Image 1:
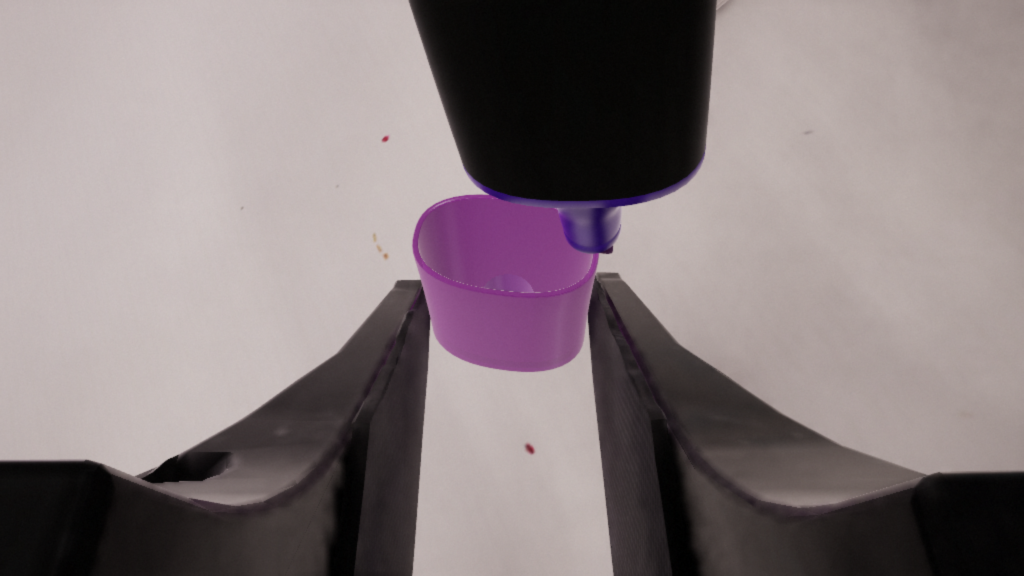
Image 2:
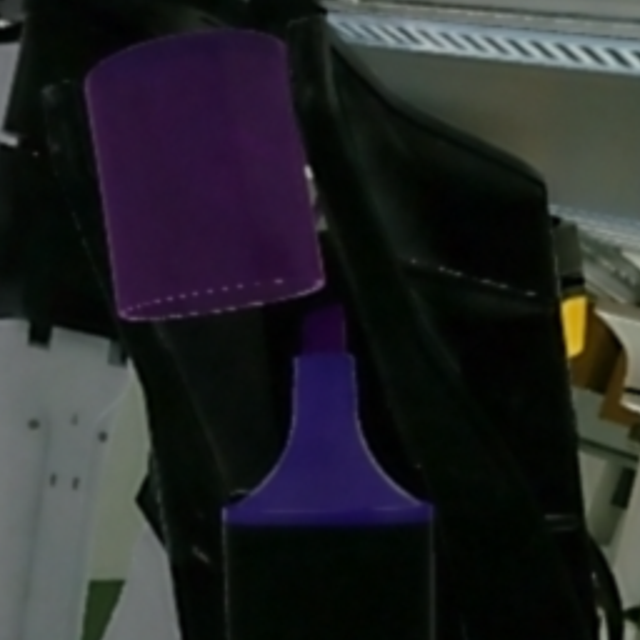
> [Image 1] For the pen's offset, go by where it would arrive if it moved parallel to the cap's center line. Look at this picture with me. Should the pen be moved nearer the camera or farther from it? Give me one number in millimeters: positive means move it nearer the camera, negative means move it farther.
-1.8 mm

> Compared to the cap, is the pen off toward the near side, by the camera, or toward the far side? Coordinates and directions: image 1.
Toward the near side, 1.8 mm.

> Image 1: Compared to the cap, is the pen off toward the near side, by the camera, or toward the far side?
Toward the near side, 1.8 mm.

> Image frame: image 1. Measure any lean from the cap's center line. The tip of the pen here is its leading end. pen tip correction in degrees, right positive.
-8

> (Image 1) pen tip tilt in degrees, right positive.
8

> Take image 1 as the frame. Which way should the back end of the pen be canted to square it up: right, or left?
It should be canted right.

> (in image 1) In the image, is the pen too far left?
No

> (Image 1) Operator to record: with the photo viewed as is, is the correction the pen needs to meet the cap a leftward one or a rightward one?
Leftward
